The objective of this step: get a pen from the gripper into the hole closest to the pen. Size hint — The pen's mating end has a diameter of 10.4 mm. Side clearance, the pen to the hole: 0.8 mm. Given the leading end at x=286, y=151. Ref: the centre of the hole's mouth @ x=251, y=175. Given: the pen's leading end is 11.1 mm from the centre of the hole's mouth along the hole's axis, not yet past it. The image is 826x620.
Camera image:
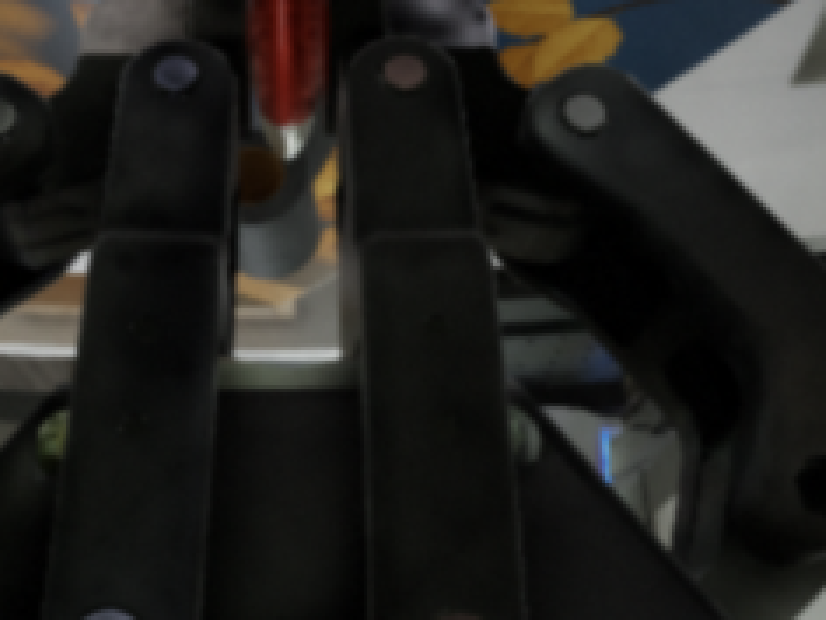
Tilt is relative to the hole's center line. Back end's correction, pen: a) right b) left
b
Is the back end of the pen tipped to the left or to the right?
right
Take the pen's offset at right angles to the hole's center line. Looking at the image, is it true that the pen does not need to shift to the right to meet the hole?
Yes
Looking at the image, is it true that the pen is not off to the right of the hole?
No
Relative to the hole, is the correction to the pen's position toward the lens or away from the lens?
Away from the lens
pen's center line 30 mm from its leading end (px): x=286, y=48
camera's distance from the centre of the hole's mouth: 21.0 cm
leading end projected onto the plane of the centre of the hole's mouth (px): x=294, y=181
